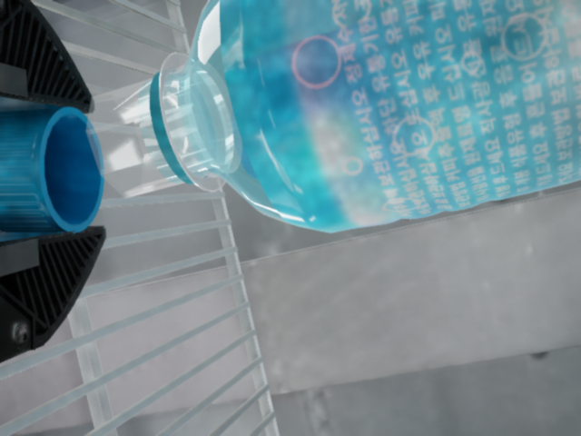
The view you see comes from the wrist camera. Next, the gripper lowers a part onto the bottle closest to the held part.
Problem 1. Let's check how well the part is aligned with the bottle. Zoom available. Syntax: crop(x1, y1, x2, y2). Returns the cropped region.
crop(0, 0, 260, 260)
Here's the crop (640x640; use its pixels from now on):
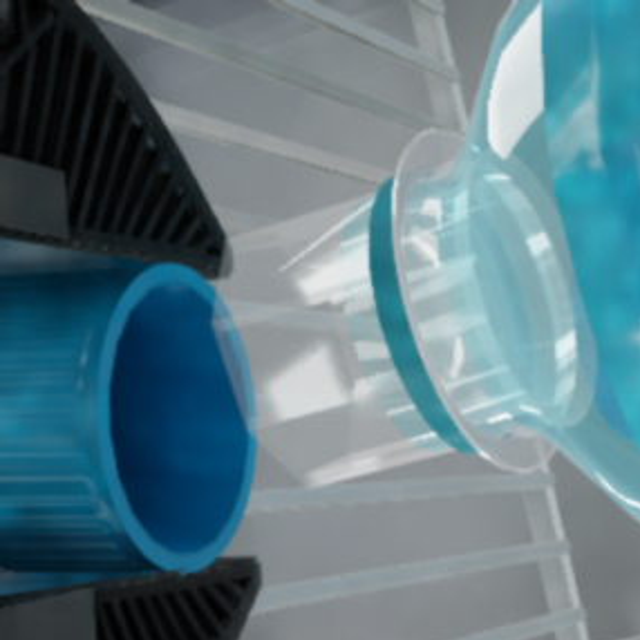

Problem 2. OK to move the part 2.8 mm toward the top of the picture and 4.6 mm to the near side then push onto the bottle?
Not yet. Tilt the part's back end 13° toward the bottom of the picture and 3° to the far side, pivoting on its leading end. Then make that move, and push it straight on.

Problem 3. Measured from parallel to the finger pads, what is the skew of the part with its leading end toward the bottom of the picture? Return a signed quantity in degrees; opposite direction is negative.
0

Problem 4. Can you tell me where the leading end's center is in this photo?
[185, 419]

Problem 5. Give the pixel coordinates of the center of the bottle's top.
[291, 358]

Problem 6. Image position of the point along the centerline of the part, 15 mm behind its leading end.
[52, 424]

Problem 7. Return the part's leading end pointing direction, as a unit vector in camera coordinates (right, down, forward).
[0.98, -0.02, -0.20]

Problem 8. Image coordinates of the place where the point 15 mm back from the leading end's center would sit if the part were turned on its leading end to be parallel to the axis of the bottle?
[64, 453]

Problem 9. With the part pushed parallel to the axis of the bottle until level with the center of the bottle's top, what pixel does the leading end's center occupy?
[322, 380]

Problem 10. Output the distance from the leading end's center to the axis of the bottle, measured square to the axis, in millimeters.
5.4
